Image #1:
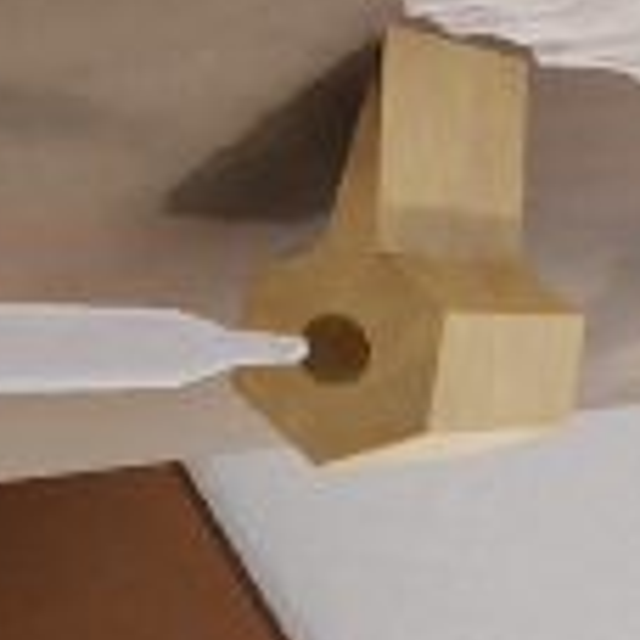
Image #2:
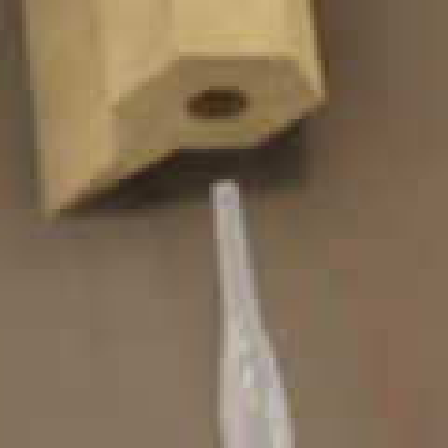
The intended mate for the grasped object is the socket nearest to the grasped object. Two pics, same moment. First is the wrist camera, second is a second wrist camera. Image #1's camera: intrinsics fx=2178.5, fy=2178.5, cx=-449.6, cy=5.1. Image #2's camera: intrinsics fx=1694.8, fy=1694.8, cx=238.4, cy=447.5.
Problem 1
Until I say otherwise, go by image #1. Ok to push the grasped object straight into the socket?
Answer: Yes. It's lined up and straight, so push it straight in.
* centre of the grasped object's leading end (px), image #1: (294, 348)
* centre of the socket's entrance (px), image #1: (333, 350)
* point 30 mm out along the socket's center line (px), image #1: (199, 350)
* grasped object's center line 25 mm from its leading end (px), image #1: (176, 347)
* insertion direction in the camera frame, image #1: [0.68, 0.11, 0.72]
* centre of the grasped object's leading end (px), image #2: (224, 187)
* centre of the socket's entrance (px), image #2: (218, 104)
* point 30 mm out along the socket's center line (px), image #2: (250, 351)
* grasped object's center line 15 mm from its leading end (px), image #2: (240, 311)
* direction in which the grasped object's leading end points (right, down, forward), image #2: [-0.12, -0.95, 0.28]
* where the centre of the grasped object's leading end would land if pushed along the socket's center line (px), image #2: (214, 104)
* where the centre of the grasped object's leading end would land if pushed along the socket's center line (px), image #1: (338, 348)
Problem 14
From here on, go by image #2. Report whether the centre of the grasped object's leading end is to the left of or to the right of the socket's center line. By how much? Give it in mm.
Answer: 0.5 mm left
